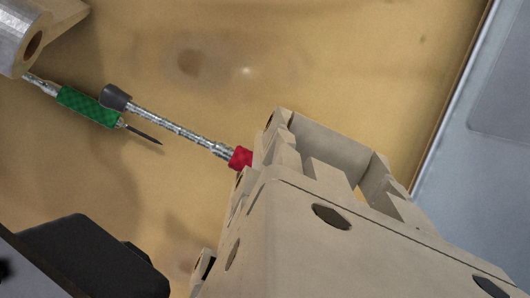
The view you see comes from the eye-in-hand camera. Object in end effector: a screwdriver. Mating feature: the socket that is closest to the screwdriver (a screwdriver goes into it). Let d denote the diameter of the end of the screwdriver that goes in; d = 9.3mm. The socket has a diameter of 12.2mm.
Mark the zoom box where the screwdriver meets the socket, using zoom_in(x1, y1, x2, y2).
zoom_in(0, 0, 250, 250)
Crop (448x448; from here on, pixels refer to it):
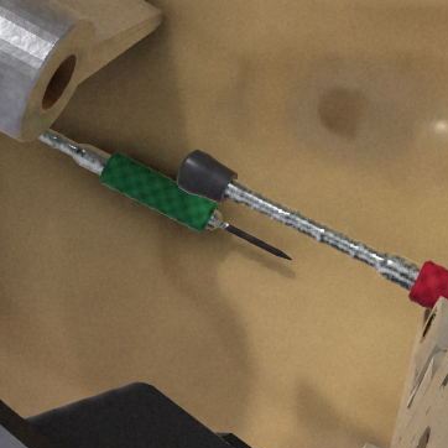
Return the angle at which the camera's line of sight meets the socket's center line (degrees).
76.0 degrees
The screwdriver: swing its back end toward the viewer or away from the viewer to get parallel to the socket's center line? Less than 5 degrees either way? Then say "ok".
away
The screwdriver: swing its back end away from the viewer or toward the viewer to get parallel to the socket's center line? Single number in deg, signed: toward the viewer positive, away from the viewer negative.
-10.8
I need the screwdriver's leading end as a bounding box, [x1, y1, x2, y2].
[174, 147, 197, 186]
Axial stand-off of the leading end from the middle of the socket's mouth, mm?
27 mm
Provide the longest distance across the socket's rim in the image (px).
63 px
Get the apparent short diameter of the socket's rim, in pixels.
17 px
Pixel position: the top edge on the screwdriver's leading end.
(195, 147)
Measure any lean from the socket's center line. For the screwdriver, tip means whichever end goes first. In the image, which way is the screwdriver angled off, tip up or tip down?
Tip down
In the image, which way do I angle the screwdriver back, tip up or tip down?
Tip up
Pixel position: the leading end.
(185, 167)
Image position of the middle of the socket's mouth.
(59, 82)
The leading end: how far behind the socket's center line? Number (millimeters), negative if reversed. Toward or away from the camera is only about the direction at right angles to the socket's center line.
+7
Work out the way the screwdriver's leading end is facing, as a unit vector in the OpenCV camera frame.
[-0.90, -0.44, -0.06]
